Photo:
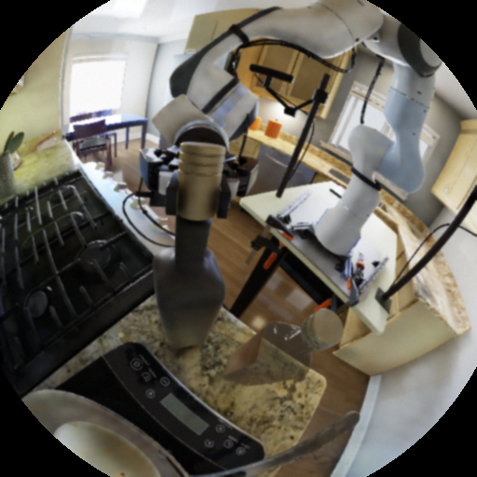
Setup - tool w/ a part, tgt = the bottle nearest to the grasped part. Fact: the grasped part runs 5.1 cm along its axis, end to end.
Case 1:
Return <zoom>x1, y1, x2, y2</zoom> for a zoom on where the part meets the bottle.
<zoom>130, 110, 280, 260</zoom>
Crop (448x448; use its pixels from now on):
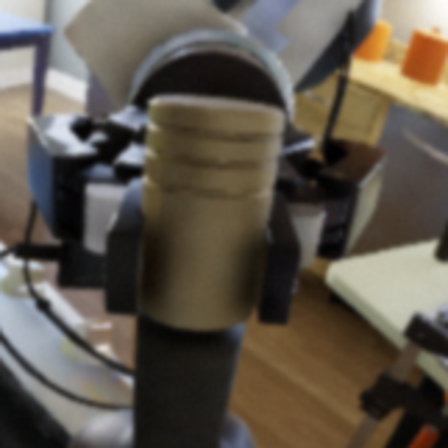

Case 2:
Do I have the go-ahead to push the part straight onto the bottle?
Not yet. Tilt the part's back end 4° right and 11° closer to the camera, pivoting on its leading end. Move the part 1 mm left and 1 mm closer to the camera. Then push it straight on.

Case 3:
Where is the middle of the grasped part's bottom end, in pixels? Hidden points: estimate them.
x=196, y=303

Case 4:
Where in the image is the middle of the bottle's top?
x=191, y=318

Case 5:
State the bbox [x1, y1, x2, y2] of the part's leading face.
[139, 280, 254, 331]

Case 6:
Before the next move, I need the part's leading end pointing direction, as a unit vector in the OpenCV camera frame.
[-0.17, 0.83, 0.53]

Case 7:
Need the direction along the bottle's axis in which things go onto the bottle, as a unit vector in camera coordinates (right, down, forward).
[-0.26, 0.70, 0.66]

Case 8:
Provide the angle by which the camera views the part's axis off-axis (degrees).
65

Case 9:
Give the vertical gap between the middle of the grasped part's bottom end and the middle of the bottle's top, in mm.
5

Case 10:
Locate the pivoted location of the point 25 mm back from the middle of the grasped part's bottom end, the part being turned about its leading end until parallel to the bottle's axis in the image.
x=210, y=218

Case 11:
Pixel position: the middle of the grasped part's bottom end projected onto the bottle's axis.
x=193, y=304

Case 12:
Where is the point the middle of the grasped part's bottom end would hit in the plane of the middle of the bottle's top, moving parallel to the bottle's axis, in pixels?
x=194, y=317

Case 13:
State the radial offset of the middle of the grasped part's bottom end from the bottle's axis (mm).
1
